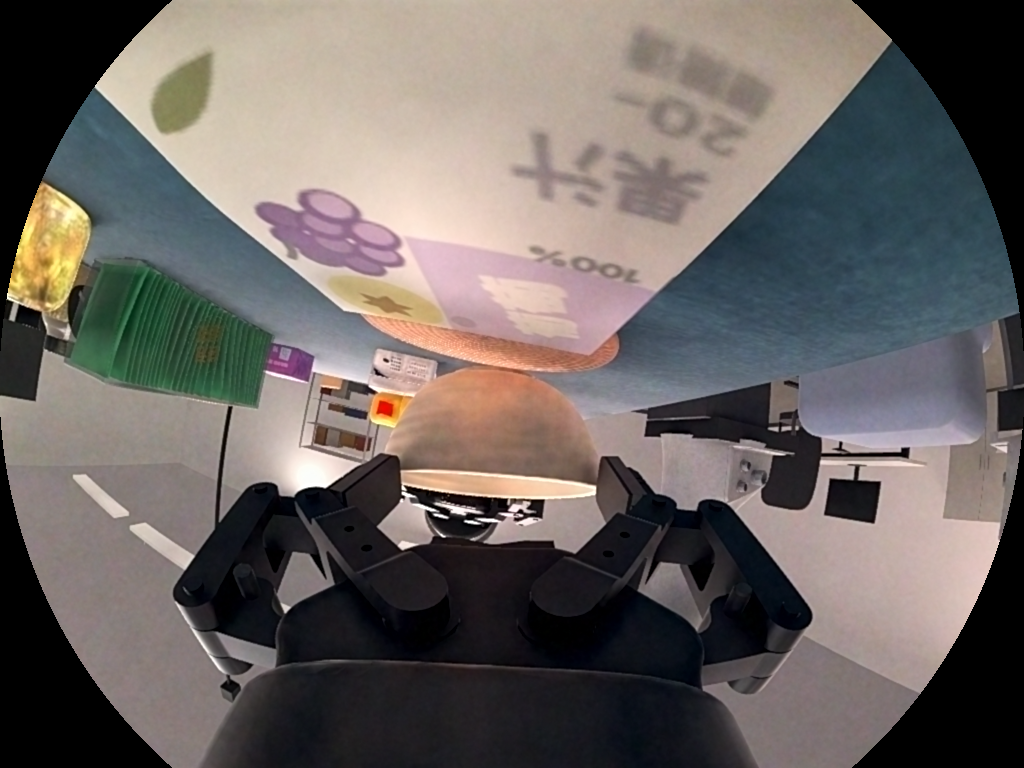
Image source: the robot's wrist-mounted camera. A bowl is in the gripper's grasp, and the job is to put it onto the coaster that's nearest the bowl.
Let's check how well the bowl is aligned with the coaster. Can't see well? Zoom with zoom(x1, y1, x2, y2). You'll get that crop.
zoom(280, 130, 780, 630)
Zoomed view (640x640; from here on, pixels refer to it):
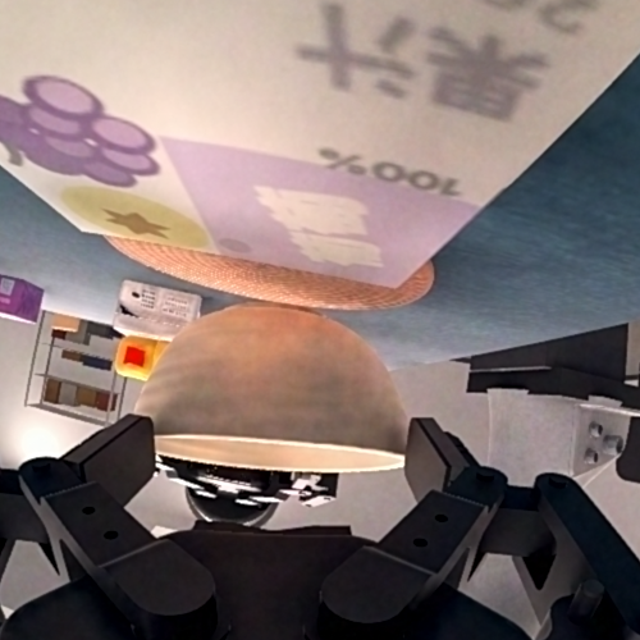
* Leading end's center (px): [275, 327]
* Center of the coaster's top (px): [258, 267]
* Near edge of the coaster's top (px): [264, 199]
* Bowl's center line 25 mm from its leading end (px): [270, 382]
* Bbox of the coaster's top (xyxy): [92, 190, 429, 310]
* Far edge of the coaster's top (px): [255, 299]
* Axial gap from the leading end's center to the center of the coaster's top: 25.8 mm
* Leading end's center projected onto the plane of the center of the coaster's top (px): [286, 270]
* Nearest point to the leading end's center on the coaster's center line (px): [246, 322]
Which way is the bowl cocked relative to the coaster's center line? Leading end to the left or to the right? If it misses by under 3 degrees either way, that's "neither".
Left
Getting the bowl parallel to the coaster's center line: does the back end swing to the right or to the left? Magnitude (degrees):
4.7 degrees left
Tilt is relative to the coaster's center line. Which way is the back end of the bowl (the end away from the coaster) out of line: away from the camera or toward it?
Toward it
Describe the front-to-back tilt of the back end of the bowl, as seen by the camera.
Leaning toward the camera
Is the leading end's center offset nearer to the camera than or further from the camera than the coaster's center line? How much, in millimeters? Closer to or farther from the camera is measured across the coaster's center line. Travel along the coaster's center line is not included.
Can't tell exactly from this view: somewhere between 10.0 mm nearer and 0.0 mm. I'd look again from closer, or from another side.
